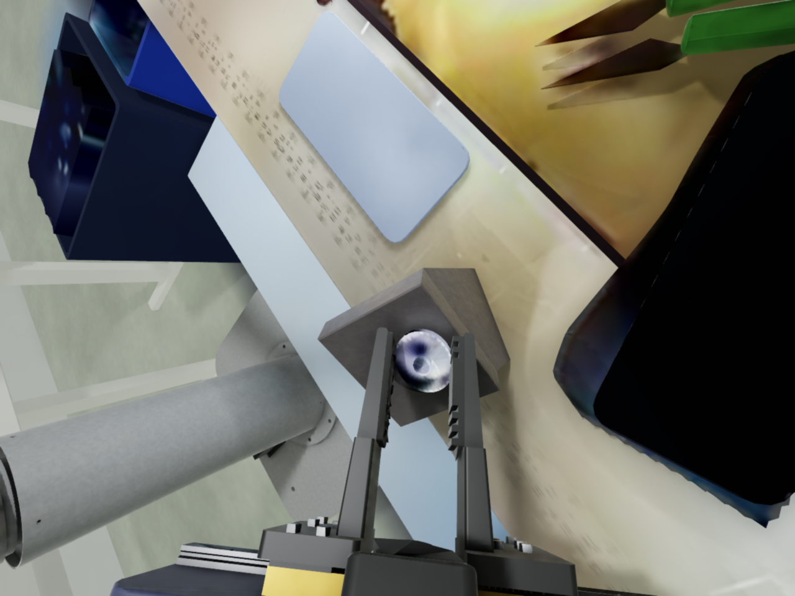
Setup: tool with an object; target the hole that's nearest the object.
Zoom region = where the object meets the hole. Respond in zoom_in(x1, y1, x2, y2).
zoom_in(360, 270, 510, 420)
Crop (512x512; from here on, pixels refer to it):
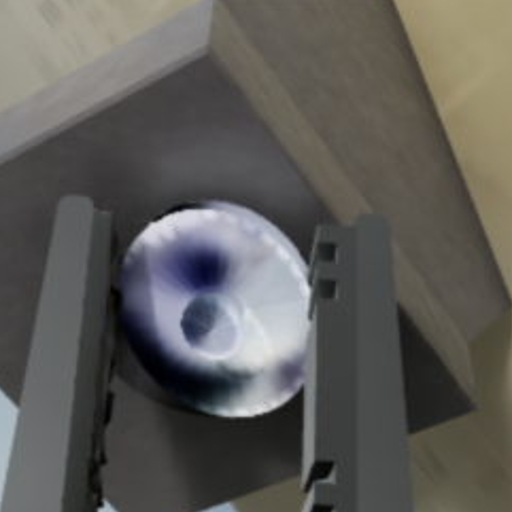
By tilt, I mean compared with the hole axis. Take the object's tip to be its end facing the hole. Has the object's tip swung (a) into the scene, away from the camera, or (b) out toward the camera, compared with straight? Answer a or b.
a
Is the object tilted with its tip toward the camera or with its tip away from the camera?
It's tilted 24.5° with its tip away from the camera.
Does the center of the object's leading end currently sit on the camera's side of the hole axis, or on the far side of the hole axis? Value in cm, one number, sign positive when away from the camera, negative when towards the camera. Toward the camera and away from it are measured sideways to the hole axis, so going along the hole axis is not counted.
-1.09
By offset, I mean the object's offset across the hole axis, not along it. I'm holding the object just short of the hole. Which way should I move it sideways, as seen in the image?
Left.
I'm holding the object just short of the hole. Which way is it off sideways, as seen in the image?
Right.
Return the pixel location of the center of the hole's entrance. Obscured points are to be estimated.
x=191, y=335
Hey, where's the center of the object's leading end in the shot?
x=223, y=297
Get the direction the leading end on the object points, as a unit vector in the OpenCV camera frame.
[0.10, -0.12, 0.99]
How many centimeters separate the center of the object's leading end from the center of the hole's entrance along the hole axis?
0.48 cm
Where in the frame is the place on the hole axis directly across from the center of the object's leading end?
x=188, y=362
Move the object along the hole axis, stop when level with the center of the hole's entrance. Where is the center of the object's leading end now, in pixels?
x=225, y=271
